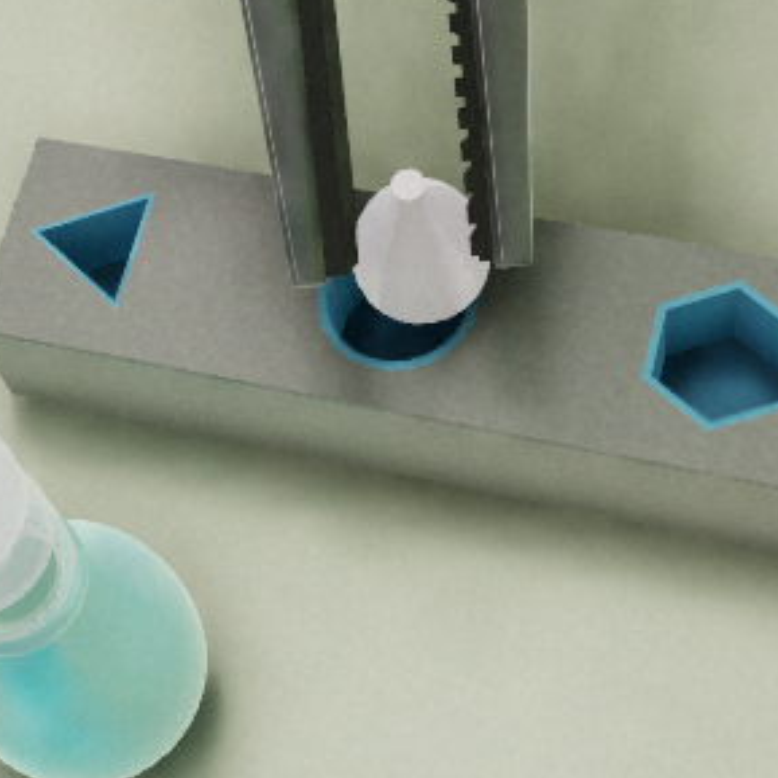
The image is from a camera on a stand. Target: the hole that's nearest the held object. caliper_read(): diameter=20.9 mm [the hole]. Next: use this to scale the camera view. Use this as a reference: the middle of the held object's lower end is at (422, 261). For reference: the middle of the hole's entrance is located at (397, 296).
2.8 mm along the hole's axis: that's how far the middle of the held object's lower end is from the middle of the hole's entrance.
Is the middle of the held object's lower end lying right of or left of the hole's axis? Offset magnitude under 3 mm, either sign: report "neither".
Right

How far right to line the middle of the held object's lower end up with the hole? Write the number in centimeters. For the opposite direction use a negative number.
-0.5

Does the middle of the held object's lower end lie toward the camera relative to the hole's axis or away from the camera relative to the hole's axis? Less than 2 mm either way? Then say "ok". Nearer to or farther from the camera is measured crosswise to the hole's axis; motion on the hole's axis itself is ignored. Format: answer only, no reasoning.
Away

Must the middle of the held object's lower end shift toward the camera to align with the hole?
Yes

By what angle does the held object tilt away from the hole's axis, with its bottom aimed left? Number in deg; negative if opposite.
0

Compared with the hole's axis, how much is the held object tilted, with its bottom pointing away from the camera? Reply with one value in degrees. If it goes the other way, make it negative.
4

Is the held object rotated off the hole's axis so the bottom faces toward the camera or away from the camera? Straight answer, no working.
Away
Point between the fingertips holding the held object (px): (412, 246)
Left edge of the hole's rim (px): (326, 312)
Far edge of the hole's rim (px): (383, 234)
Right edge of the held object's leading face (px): (489, 246)
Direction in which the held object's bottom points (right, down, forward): [0.19, 0.33, 0.92]
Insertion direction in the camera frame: [0.21, 0.40, 0.89]
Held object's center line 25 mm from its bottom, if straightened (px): (404, 176)
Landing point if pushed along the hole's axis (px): (424, 270)
